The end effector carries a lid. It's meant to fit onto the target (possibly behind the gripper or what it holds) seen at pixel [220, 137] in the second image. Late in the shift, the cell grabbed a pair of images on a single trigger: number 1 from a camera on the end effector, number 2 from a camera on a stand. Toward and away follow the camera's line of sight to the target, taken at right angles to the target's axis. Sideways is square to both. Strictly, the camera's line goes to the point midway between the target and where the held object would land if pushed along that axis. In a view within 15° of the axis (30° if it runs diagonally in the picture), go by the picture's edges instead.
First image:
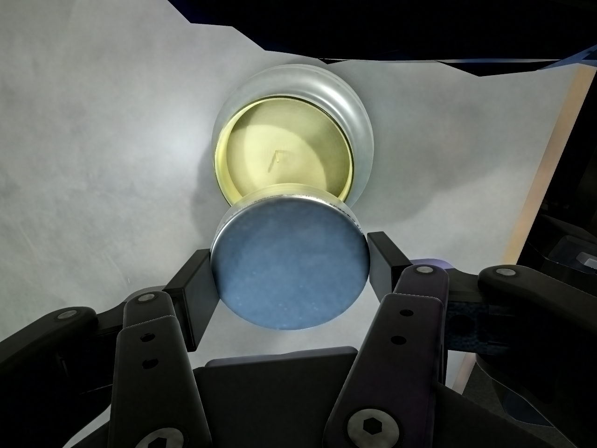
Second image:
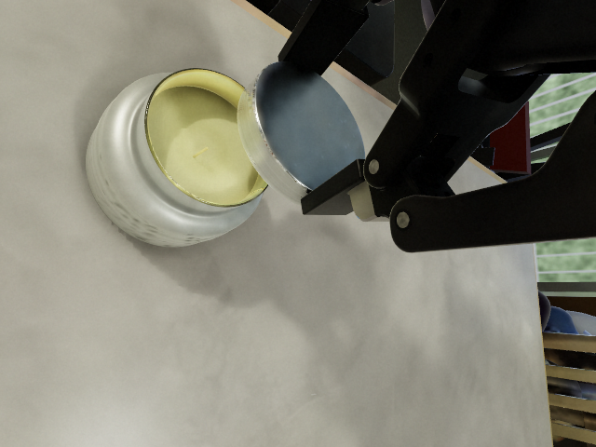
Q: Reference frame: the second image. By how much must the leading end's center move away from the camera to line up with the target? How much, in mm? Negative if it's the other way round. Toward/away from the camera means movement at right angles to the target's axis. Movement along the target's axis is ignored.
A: -27

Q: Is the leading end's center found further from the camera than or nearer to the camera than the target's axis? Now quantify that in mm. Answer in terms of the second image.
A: 27 mm further
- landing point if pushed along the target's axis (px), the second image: (284, 149)
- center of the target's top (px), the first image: (282, 171)
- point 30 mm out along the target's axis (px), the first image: (268, 196)
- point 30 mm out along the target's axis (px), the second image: (259, 107)
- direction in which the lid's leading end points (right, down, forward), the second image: [-0.64, 0.29, 0.71]

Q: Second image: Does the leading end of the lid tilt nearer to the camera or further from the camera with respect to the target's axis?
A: nearer

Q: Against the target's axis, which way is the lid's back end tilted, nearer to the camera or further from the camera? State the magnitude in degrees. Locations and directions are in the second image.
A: 7° further

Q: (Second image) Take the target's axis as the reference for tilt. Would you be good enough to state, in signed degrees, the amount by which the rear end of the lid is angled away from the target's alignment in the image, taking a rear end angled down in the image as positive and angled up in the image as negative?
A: -6°

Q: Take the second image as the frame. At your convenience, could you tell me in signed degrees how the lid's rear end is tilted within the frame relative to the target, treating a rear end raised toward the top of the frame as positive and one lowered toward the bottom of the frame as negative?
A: +6°
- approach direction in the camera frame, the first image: [0.12, -0.42, 0.90]
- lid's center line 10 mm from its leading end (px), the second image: (313, 130)
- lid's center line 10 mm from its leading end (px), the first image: (290, 267)
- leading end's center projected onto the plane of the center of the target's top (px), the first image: (293, 241)
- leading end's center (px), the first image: (289, 253)
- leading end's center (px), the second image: (298, 141)

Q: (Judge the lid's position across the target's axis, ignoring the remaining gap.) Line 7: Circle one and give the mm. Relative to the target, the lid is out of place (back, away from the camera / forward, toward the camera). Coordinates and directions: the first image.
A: Back, away from the camera, 29 mm

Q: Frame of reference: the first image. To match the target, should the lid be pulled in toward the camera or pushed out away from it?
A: Pulled in

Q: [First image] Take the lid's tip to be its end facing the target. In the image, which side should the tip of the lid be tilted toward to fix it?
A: Right

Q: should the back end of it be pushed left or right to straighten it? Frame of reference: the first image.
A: left
